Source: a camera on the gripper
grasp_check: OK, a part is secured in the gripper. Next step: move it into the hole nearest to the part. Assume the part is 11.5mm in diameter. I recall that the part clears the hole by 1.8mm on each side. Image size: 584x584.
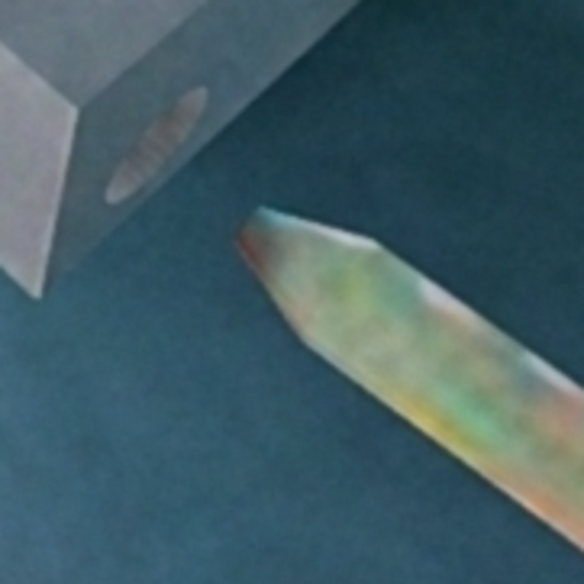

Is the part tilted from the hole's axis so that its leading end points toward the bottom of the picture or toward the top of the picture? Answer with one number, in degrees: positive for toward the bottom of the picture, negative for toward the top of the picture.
5
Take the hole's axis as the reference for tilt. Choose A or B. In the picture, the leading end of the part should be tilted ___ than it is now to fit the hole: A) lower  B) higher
B
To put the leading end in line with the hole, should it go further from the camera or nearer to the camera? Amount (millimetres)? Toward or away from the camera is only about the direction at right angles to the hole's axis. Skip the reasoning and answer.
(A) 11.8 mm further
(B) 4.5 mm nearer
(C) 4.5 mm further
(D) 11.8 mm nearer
C
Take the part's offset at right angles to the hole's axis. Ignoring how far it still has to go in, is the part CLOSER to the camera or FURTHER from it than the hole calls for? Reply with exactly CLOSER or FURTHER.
CLOSER
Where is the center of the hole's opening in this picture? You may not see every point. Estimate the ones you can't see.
(157, 145)
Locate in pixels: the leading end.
(246, 224)
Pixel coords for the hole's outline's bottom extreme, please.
(107, 202)
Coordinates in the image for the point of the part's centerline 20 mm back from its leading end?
(419, 349)
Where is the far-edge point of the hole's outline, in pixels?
(170, 156)
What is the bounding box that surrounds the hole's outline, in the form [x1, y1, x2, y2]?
[105, 86, 207, 203]
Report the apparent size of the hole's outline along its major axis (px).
150
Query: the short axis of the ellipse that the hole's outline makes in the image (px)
35
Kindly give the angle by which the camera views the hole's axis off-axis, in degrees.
76
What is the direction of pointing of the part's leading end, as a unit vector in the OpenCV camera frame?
[-0.80, -0.55, 0.25]
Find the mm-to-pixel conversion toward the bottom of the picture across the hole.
9.9
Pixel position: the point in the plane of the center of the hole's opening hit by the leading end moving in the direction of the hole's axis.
(149, 139)
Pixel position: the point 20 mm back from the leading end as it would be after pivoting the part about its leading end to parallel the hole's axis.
(408, 364)
